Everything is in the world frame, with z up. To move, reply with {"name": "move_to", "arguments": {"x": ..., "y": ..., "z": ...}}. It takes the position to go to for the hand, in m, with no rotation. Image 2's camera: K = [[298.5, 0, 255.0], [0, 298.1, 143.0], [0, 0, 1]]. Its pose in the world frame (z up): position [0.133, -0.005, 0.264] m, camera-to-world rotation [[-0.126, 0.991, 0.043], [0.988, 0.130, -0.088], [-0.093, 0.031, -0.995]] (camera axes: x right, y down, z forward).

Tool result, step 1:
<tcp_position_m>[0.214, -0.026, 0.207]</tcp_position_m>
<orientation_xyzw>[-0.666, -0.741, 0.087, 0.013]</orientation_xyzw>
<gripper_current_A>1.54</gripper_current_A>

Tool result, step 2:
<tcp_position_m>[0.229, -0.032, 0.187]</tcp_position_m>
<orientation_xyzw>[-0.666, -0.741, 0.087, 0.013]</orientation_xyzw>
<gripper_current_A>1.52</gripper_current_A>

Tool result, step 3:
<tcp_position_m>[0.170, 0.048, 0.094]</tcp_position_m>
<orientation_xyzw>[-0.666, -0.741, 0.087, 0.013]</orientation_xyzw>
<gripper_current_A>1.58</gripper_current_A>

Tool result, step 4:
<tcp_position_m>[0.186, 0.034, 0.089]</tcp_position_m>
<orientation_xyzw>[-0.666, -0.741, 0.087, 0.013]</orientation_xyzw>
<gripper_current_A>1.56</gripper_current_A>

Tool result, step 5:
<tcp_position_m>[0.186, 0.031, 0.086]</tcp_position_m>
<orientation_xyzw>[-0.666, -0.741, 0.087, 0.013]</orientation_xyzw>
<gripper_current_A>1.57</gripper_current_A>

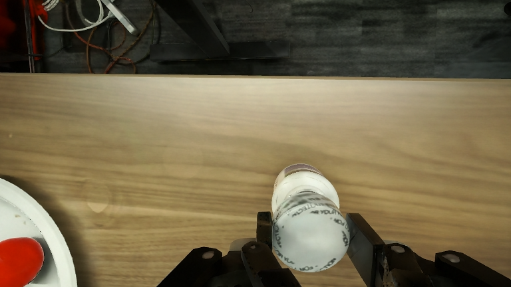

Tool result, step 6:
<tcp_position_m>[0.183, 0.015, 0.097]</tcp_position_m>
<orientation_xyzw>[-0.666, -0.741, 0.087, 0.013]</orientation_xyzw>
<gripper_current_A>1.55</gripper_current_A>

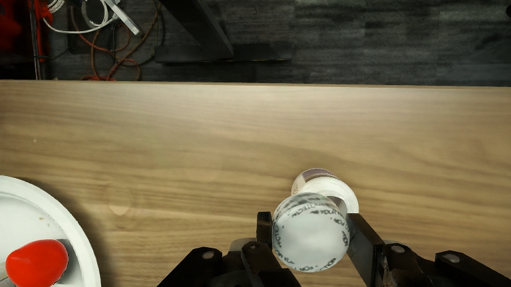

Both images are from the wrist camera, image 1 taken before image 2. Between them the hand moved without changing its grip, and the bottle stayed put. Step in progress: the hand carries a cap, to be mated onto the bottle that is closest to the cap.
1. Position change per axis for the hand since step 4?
[-0.003, -0.019, 0.008]
